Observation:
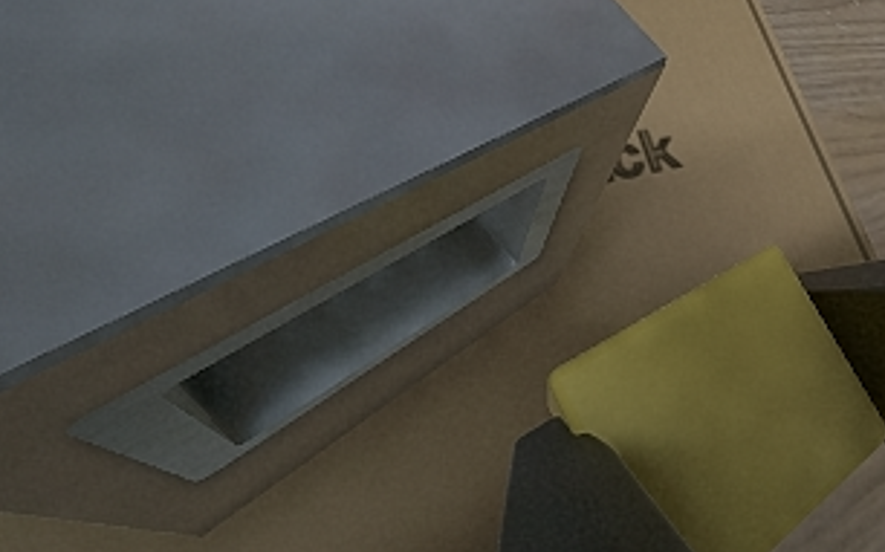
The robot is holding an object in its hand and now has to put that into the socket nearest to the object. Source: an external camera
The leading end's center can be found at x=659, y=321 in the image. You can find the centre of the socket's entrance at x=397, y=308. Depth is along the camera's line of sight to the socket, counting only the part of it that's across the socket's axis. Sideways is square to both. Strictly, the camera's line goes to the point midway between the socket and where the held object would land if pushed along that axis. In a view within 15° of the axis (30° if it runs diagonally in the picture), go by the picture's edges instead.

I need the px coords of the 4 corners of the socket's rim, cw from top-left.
x=157, y=394, x=548, y=175, x=517, y=264, x=238, y=447

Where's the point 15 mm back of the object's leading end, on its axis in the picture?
x=720, y=434

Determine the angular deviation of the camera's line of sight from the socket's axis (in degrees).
76

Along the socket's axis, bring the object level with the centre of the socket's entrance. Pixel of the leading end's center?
x=555, y=210

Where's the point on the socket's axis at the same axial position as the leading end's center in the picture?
x=523, y=443

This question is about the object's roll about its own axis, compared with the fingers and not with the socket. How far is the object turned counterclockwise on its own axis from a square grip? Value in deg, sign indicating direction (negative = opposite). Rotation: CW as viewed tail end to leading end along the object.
8

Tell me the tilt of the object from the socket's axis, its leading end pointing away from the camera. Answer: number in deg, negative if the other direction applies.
3

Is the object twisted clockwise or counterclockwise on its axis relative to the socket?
counterclockwise

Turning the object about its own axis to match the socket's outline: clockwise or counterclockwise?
clockwise

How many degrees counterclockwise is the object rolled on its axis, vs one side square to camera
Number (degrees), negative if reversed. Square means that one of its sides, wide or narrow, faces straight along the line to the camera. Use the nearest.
-11

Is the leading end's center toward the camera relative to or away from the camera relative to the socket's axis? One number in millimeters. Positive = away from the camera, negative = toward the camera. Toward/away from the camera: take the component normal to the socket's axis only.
4.0

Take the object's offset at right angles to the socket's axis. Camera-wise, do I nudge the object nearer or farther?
nearer

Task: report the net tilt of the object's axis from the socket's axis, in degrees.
13
